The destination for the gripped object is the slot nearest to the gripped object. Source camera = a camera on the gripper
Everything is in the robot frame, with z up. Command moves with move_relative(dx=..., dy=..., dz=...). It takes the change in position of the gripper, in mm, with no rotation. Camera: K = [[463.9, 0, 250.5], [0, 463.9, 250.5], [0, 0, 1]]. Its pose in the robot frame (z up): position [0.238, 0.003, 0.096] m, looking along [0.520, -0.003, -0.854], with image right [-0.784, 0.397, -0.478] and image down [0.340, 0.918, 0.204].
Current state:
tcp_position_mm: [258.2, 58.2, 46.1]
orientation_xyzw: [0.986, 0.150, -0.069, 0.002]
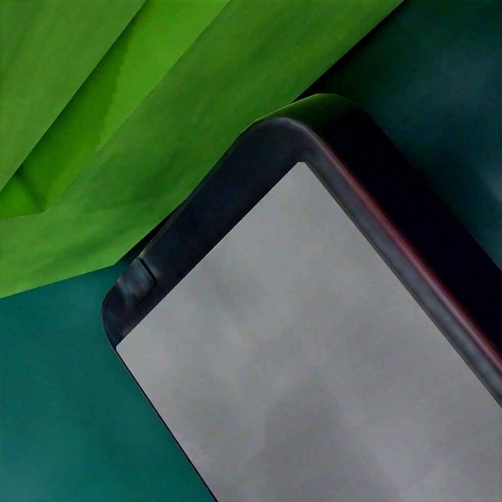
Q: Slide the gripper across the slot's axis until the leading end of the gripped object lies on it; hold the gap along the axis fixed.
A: move_relative(dx=-3.4, dy=-0.7, dz=4.8)

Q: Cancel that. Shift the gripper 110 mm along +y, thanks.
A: move_relative(dx=0.0, dy=110.0, dz=0.0)
